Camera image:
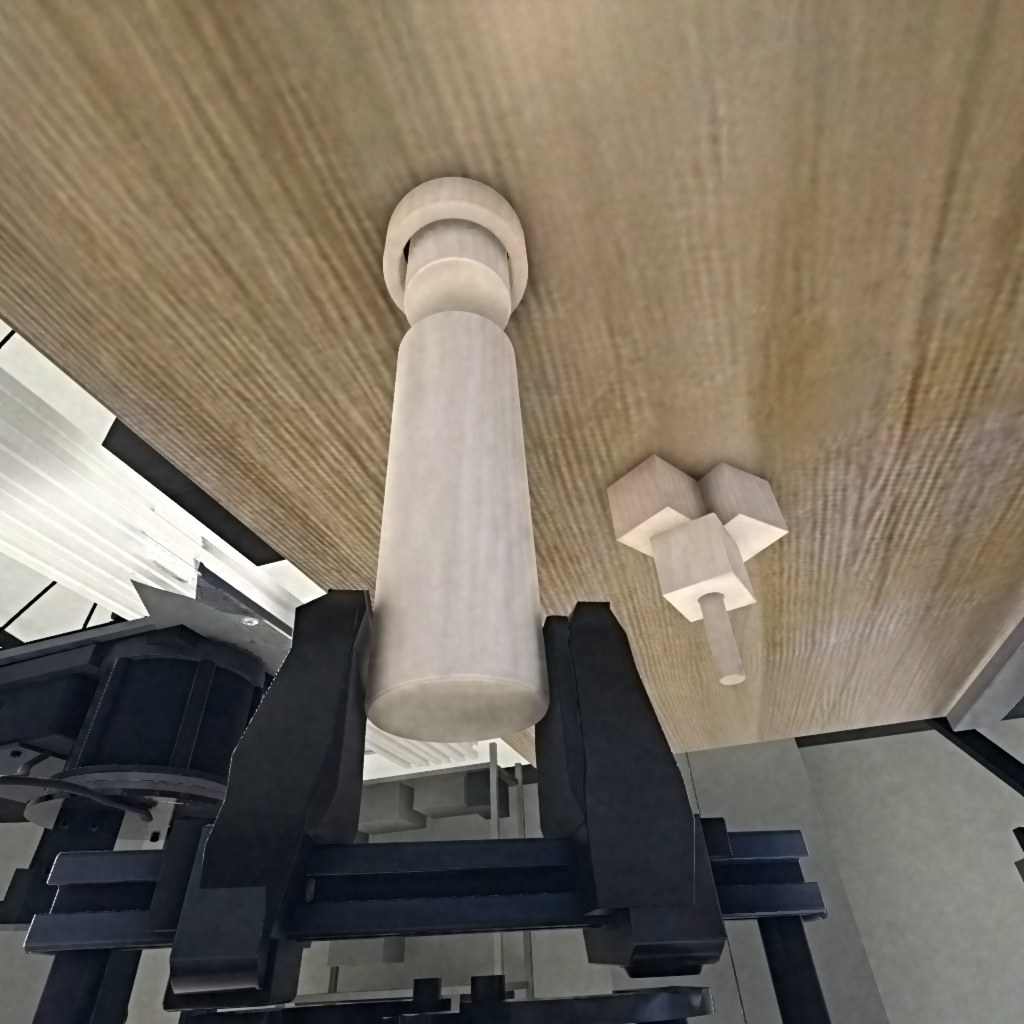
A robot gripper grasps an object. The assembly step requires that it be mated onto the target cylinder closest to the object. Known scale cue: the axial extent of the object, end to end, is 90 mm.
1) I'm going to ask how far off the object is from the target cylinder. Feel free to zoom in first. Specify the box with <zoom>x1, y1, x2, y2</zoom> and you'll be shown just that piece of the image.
<zoom>60, 220, 680, 840</zoom>
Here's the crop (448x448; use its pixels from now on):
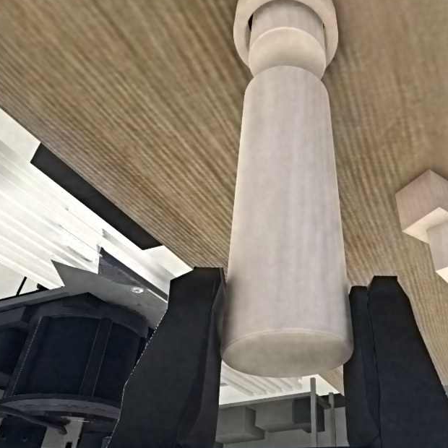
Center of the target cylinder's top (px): (287, 64)
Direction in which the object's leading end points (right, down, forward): [-0.06, -0.78, 0.62]
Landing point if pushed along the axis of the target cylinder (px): (287, 71)
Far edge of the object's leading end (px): (286, 134)
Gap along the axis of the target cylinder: 18.3 mm
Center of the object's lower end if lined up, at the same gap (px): (286, 95)
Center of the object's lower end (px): (287, 102)
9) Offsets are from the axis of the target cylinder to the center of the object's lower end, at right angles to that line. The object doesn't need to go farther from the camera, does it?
No, it doesn't.
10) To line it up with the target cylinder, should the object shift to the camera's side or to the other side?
the camera's side
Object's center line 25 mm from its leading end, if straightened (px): (286, 152)
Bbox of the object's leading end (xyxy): [244, 65, 328, 134]
